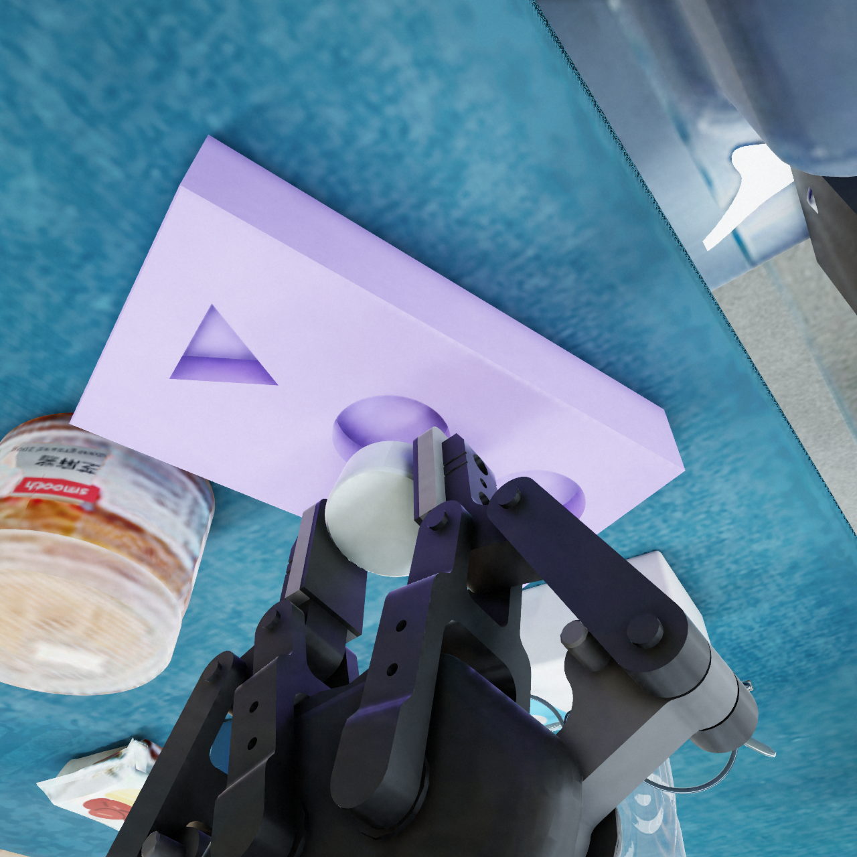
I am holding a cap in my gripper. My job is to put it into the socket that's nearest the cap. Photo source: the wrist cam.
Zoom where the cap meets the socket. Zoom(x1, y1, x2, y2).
zoom(230, 300, 520, 590)
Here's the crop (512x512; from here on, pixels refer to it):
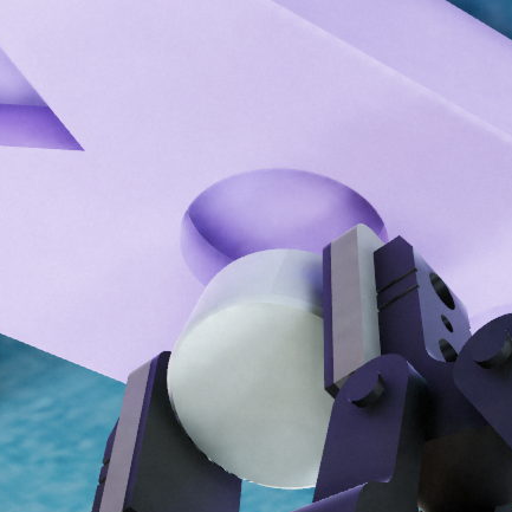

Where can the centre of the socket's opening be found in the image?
(284, 246)

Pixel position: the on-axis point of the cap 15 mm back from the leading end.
(278, 387)

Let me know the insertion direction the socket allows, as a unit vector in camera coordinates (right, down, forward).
[0.00, -0.69, 0.72]

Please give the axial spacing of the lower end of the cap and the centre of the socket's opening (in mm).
20.5 mm

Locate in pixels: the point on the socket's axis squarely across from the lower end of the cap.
(279, 334)

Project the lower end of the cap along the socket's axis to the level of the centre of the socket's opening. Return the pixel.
(298, 255)

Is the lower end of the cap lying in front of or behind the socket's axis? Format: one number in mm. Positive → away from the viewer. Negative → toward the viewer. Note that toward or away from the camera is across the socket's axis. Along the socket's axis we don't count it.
2.1

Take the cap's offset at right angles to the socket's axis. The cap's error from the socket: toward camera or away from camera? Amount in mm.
Away from camera, 2.1 mm.

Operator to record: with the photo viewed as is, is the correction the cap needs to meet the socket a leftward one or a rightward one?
Leftward

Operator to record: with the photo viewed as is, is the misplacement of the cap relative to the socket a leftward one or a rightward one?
Rightward

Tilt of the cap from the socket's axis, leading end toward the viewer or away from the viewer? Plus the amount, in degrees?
away, 21°

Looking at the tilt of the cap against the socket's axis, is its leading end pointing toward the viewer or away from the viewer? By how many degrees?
away, 21°
